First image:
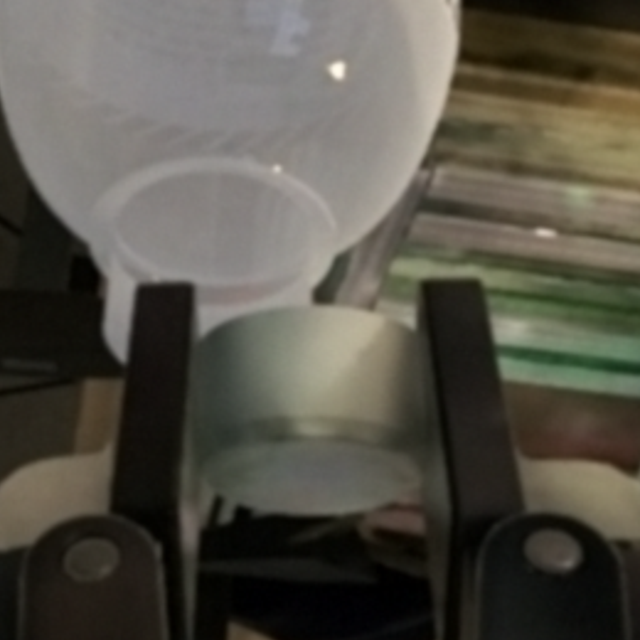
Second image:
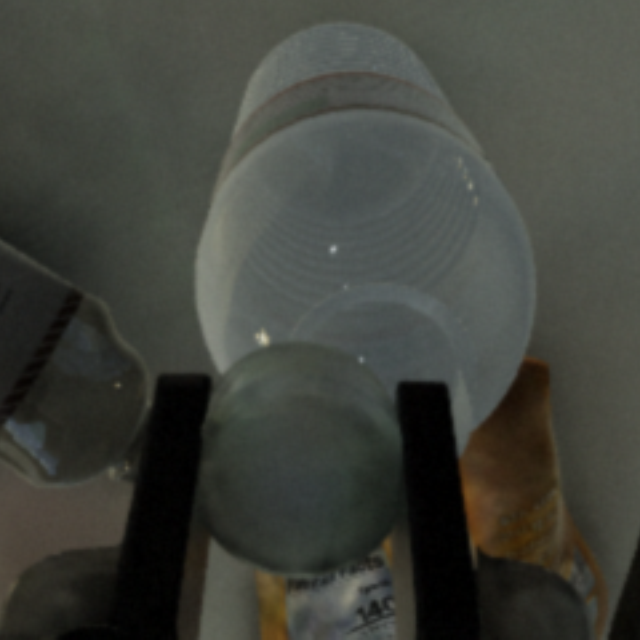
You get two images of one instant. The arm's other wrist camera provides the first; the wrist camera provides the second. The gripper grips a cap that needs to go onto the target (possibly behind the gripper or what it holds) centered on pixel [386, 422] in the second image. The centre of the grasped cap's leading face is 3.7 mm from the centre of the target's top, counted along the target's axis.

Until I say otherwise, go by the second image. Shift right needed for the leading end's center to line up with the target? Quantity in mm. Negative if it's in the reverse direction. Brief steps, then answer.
Leading end at (299, 436), target at (386, 422)
Gap along the axis ≈ 3.7 mm
Pushed straight on, it lands at (299, 422)
Its miss has a component of 86.4 px left
Scale that way ≈ 7.17 px/mm
Offset = 86.4 / 7.17 = 12.1 mm
Answer: 12.1
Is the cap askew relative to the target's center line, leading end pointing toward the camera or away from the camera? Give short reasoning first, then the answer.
Leading end at (299, 436)
10 mm back along its center line: (299, 467)
If it were straight, that would be at (298, 477)
The difference has a component of 9.3 px toward the camera
At about 6.88 px/mm, that's 9.3 / 6.88 = 1.4 mm
Its rear end leans asin(1.4 / 10) = 8° that way, so its leading end points away from the camera
Answer: Away
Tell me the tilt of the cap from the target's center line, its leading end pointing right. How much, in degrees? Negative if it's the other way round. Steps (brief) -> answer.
Leading end at (299, 436)
10 mm back along its center line: (299, 467)
If it were straight, that would be at (298, 477)
The difference has a component of 1.8 px right
At about 7.92 px/mm, that's 1.8 / 7.92 = 0.2 mm
Its rear end leans asin(0.2 / 10) = 1° that way, so its leading end points left
Answer: -1
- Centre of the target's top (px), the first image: (207, 334)
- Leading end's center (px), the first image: (312, 360)
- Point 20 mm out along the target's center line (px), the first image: (200, 489)
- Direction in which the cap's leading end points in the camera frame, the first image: [0.03, -0.88, 0.48]
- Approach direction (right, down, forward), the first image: [0.03, -0.80, 0.59]
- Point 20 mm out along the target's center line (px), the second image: (398, 507)
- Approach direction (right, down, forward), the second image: [0.00, -0.31, 0.95]
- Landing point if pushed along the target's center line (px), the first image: (312, 333)
